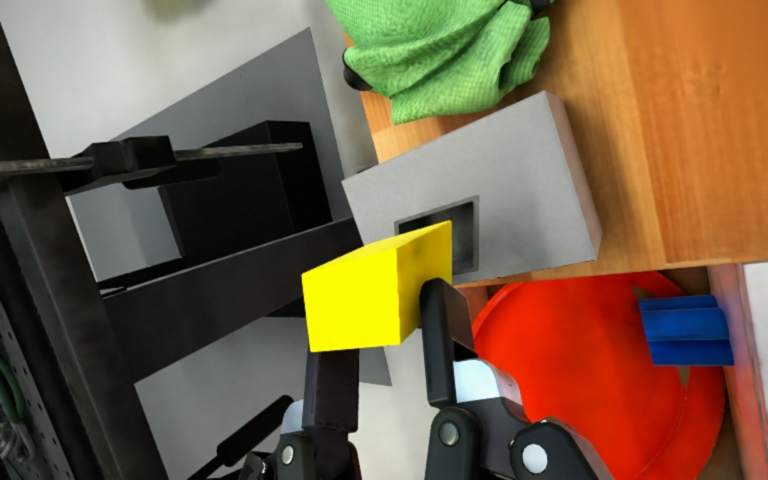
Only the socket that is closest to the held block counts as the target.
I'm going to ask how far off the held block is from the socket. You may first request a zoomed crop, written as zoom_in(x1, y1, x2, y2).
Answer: zoom_in(260, 120, 520, 380)
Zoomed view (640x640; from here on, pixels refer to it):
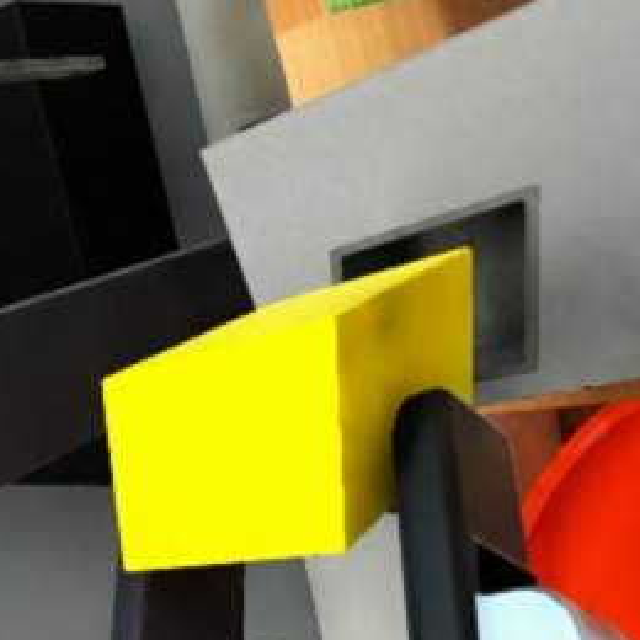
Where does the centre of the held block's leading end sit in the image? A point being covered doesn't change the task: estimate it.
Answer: [366, 363]
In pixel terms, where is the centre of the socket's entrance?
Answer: [428, 307]
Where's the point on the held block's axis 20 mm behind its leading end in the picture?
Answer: [300, 406]
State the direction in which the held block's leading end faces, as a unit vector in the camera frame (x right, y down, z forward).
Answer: [0.52, -0.24, 0.82]
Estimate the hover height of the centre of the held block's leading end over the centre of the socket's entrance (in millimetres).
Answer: 32.8
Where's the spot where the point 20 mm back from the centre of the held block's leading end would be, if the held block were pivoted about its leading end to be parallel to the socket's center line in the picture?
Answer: [300, 406]
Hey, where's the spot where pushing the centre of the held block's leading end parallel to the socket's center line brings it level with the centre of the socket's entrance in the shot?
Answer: [446, 311]
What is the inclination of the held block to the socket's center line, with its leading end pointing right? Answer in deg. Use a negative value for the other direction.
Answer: 0
